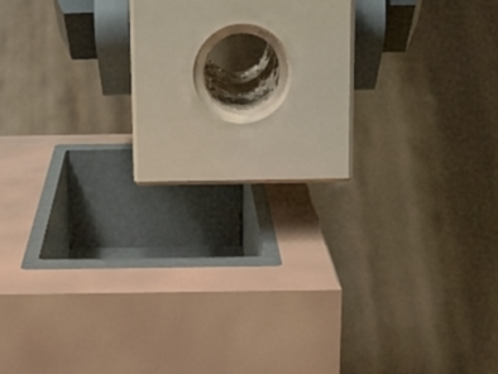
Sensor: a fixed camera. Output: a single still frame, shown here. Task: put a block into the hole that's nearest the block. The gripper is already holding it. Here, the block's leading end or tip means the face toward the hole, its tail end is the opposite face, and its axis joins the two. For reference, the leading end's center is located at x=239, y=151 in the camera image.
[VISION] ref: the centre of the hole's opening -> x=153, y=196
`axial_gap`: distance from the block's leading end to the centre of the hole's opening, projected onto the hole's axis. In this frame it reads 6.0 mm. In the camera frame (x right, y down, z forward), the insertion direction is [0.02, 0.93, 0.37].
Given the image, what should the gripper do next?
Swing the block's tail end 5° nearer to the camera, pivoting on its leading end. Shift the block 13.3 mm to the left and 4.1 mm nearer to the camera. Then slide it straight in.
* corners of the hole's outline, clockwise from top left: x=65, y=150, x=243, y=147, x=264, y=256, x=38, y=259
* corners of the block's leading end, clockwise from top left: x=150, y=127, x=321, y=124, x=352, y=182, x=133, y=186
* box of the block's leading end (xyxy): [133, 124, 352, 186]
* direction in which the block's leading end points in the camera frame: [0.02, 0.96, 0.28]
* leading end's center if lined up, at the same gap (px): x=152, y=158
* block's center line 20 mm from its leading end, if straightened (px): x=239, y=21
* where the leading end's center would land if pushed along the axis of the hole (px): x=238, y=188
